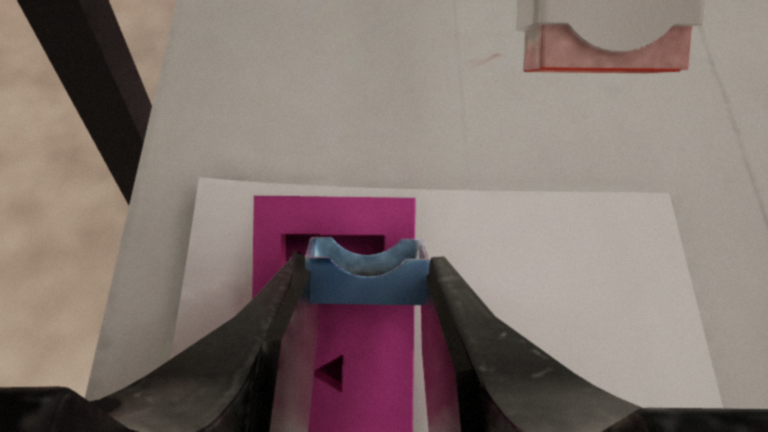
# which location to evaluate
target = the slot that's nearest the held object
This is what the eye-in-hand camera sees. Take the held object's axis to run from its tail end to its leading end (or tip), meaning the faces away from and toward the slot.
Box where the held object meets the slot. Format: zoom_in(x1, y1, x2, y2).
zoom_in(270, 140, 550, 420)
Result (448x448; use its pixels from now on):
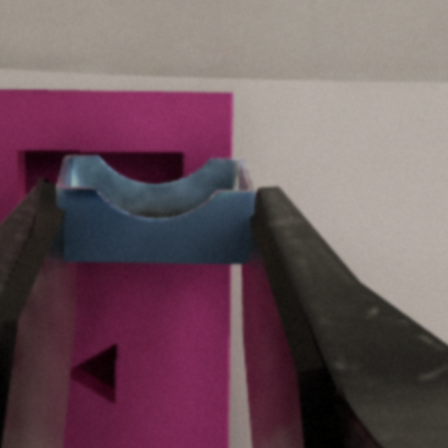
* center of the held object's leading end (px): [153, 190]
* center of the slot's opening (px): [100, 186]
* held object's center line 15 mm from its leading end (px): [155, 226]
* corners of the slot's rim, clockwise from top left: [17, 150], [184, 152], [183, 222], [16, 220]
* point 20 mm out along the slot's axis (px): [93, 192]
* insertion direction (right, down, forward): [-0.03, 0.02, 1.00]
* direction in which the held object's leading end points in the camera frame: [-0.04, -0.22, 0.97]
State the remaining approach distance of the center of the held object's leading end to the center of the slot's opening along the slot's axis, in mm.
Can't tell exactly from nearly end-on: about 5 to 23 mm. A side view would settle it.
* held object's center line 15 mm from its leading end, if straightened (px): [153, 196]
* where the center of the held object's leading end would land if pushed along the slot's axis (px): [153, 184]
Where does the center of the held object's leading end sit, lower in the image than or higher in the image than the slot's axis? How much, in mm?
0 mm
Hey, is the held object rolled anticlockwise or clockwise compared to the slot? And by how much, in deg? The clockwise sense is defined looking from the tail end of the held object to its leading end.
clockwise, 1°
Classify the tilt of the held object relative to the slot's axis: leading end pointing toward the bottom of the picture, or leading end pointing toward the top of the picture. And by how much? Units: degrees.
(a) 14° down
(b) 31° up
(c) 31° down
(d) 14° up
d
